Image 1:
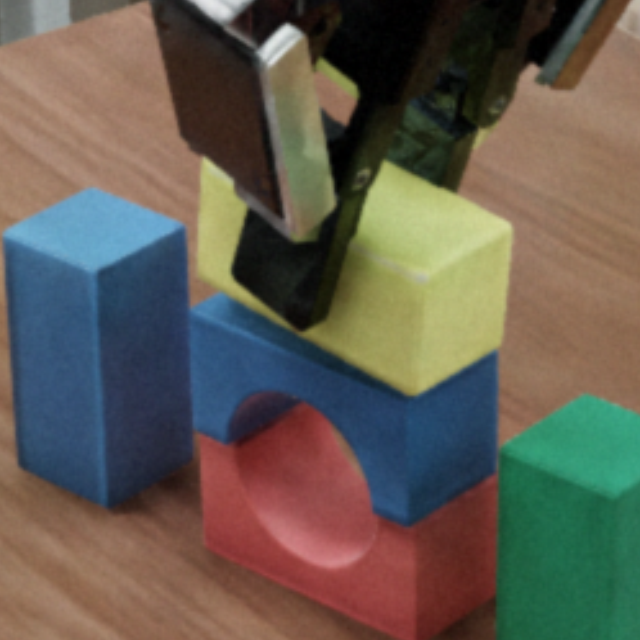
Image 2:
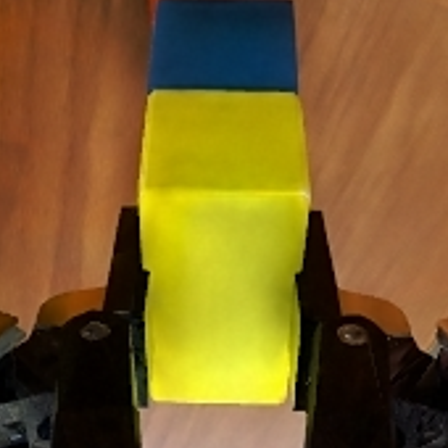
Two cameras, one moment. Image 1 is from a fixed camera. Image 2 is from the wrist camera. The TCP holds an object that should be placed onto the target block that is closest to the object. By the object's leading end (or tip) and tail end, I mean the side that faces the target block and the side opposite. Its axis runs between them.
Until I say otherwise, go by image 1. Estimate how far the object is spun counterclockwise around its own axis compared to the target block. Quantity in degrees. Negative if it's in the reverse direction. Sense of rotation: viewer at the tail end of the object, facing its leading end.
0
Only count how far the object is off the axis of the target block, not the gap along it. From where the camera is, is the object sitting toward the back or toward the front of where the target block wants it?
front
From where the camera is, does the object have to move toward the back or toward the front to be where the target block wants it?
back
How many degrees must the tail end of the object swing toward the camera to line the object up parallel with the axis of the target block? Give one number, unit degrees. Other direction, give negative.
-4
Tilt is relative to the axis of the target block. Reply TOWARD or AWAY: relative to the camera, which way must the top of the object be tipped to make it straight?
AWAY
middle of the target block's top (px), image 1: x=341, y=327
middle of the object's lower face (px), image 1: x=347, y=313
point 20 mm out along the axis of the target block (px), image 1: x=340, y=241
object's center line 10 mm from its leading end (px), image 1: x=350, y=271
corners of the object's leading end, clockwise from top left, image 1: x=192, y=279, x=286, y=229, x=505, y=346, x=412, y=401
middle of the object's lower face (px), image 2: x=220, y=204
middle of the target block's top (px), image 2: x=220, y=195
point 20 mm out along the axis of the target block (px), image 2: x=219, y=270
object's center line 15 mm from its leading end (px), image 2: x=220, y=256
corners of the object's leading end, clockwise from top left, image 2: x=148, y=86, x=300, y=89, x=279, y=300, x=156, y=297
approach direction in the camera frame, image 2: [0.03, -0.75, 0.66]
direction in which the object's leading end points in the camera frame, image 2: [0.02, -0.68, 0.73]
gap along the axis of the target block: 4.1 mm
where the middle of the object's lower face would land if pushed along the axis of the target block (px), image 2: x=221, y=190
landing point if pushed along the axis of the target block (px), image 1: x=347, y=330
